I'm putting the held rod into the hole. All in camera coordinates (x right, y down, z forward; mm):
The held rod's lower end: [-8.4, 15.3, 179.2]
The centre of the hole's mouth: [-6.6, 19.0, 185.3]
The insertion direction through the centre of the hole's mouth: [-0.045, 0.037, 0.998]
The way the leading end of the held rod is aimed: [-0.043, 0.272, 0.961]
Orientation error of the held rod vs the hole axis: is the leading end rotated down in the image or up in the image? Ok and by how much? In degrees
13.7° down
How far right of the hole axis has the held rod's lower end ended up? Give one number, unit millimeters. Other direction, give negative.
-2.1
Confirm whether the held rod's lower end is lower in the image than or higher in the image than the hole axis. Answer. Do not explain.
higher
